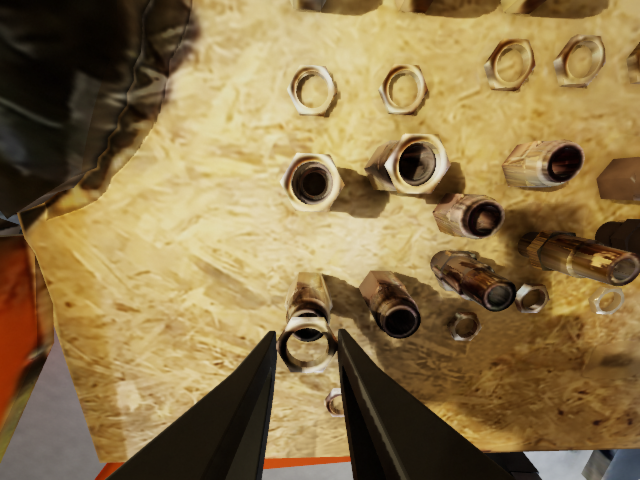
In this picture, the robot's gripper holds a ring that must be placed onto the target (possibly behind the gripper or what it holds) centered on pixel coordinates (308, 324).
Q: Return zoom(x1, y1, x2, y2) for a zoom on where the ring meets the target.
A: zoom(260, 280, 370, 390)
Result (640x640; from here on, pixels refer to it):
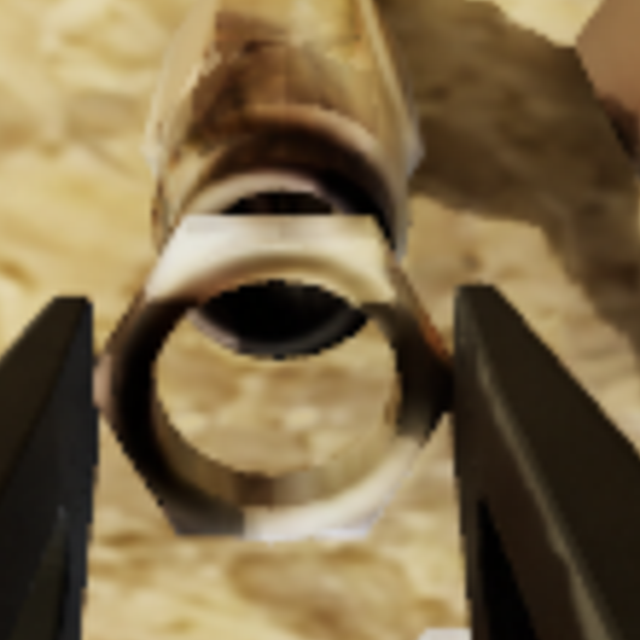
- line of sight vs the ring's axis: 32°
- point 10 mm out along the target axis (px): [278, 331]
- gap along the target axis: 16 mm
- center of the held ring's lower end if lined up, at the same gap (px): [277, 382]
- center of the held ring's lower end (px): [275, 365]
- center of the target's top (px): [280, 261]
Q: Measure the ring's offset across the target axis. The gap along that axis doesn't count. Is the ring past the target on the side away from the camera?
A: No
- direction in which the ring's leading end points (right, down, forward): [-0.05, -0.14, 0.99]
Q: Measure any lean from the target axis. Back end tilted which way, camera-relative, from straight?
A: Toward the camera.
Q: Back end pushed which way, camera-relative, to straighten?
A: Away from the camera.
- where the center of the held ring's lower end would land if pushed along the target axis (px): [278, 245]
